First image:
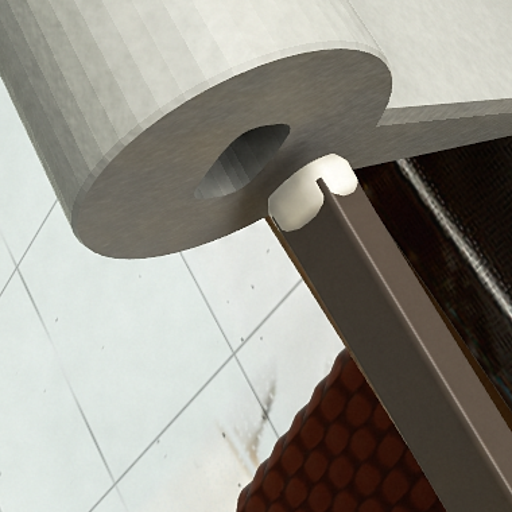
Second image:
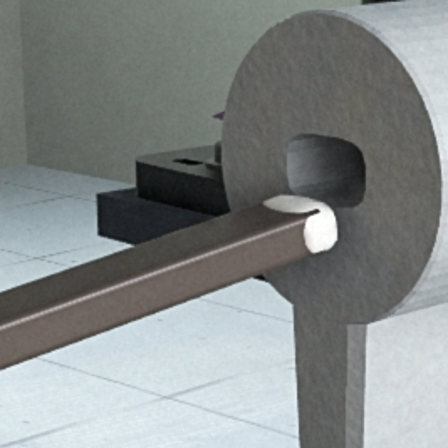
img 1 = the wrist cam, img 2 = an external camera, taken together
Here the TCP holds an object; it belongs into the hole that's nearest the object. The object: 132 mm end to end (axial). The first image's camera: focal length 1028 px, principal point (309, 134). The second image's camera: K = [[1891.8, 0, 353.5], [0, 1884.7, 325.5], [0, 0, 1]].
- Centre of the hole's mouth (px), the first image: (241, 162)
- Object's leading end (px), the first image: (298, 174)
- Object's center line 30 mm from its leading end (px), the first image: (475, 465)
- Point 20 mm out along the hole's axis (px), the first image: (348, 353)
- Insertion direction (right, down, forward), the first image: [-0.47, -0.79, 0.38]
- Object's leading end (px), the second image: (314, 218)
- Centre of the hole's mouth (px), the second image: (325, 170)
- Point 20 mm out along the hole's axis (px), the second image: (174, 199)
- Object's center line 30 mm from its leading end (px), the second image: (58, 310)
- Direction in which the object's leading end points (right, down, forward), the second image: [0.77, -0.31, 0.55]
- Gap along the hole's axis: 3 mm
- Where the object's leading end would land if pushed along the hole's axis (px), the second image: (335, 214)
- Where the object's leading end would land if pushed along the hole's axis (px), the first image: (283, 148)

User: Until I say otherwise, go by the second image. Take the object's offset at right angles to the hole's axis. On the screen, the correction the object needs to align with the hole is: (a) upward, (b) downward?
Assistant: (a) upward

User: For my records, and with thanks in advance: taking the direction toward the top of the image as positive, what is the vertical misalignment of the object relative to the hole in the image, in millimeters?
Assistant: -5 mm

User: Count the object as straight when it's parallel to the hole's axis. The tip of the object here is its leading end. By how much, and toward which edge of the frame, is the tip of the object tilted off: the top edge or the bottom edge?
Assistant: 7° toward the top edge

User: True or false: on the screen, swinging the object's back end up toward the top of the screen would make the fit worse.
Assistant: False

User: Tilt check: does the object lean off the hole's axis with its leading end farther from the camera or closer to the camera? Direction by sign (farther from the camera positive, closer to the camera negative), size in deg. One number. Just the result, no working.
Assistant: -9

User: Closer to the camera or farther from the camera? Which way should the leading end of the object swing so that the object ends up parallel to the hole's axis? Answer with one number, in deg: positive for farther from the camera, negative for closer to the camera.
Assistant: 9

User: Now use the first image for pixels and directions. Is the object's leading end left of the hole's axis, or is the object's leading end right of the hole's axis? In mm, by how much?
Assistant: Right, 4 mm

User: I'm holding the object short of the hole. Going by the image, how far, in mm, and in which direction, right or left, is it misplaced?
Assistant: 4 mm, right
